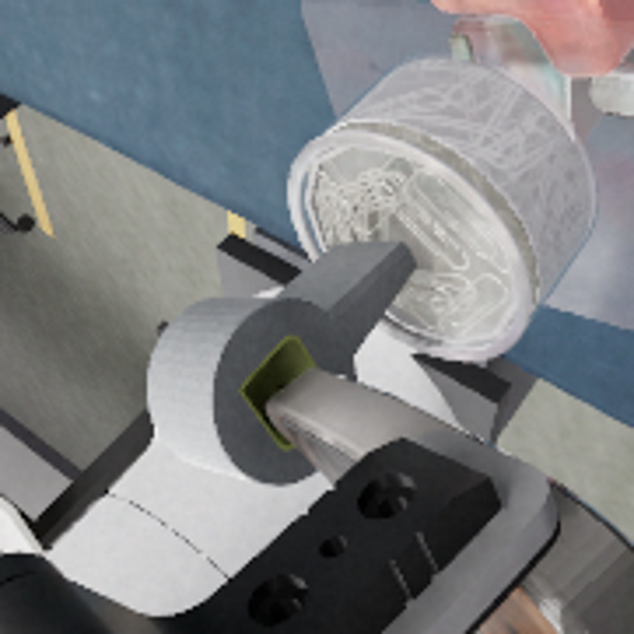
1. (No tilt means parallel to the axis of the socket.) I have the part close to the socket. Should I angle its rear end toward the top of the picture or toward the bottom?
Top

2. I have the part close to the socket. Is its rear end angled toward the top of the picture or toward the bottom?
Bottom

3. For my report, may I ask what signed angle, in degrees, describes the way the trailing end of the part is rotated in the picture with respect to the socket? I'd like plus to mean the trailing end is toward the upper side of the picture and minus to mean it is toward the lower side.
-18°

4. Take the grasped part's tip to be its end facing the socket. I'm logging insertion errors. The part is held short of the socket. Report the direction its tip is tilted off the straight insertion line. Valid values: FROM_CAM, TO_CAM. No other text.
FROM_CAM

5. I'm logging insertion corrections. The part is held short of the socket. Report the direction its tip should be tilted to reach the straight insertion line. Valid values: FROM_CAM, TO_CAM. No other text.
TO_CAM

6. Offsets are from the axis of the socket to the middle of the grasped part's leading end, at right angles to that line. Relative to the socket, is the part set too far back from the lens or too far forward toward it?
Too far forward toward the lens, 2.4 mm.

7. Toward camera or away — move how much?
2.4 mm away from the camera.

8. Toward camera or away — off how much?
2.4 mm toward the camera.
